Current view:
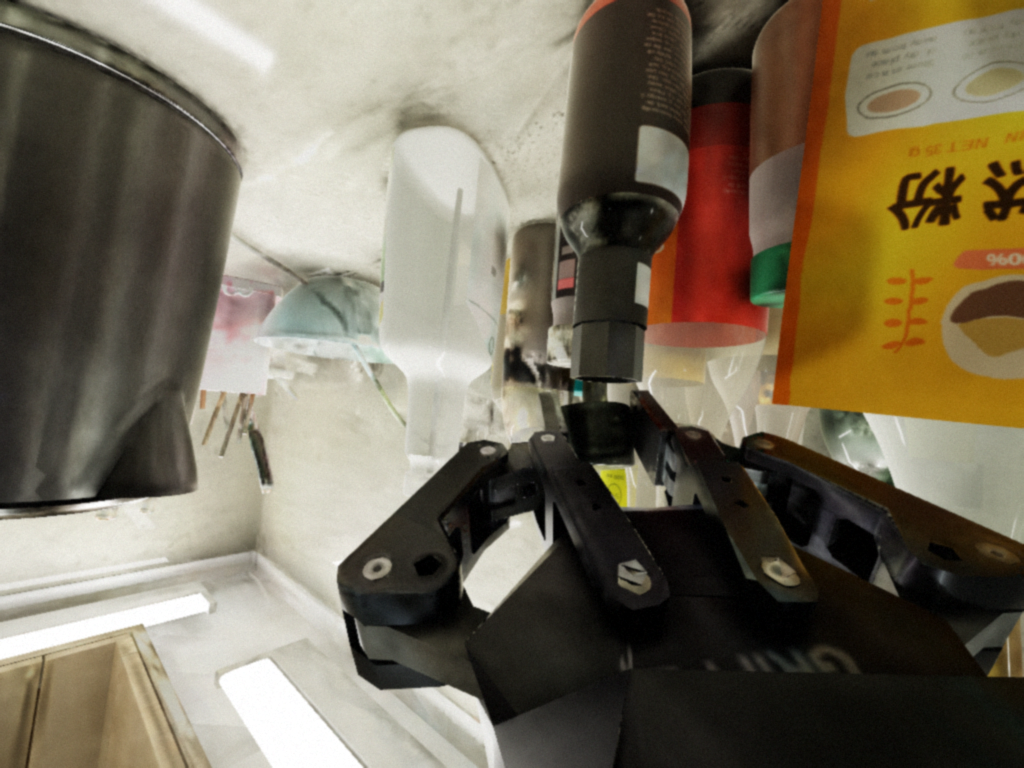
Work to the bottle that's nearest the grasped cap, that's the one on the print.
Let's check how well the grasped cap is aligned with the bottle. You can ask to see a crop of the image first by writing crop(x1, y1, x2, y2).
crop(500, 370, 670, 540)
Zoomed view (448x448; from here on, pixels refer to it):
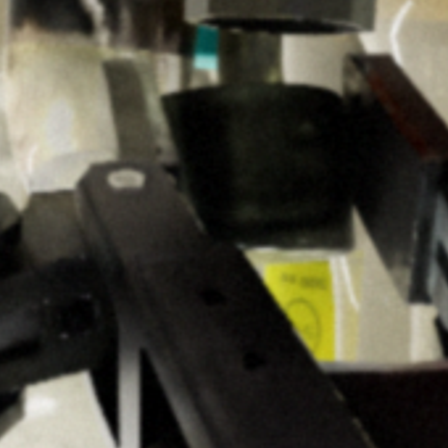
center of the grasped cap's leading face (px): [236, 105]
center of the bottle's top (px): [277, 26]
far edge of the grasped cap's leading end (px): [239, 124]
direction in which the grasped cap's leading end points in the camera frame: [-0.03, -0.96, 0.27]
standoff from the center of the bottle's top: 1.2 cm
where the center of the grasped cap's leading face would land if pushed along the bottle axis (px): [241, 28]
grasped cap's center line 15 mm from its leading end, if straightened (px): [230, 198]
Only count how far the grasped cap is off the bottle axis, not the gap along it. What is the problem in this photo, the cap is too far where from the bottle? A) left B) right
A
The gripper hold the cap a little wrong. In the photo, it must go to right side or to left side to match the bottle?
Right side
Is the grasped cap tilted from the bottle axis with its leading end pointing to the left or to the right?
left
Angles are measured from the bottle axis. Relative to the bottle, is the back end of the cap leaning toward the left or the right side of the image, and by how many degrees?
Toward the right side, 8 degrees
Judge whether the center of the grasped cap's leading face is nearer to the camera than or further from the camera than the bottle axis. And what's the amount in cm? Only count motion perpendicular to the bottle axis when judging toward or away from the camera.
Hard to tell from this view: somewhere between 0.5 cm nearer and 1.2 cm further. A closer look or another angle would help.
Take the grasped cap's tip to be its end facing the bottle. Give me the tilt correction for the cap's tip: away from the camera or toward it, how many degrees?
Toward the camera, 10°
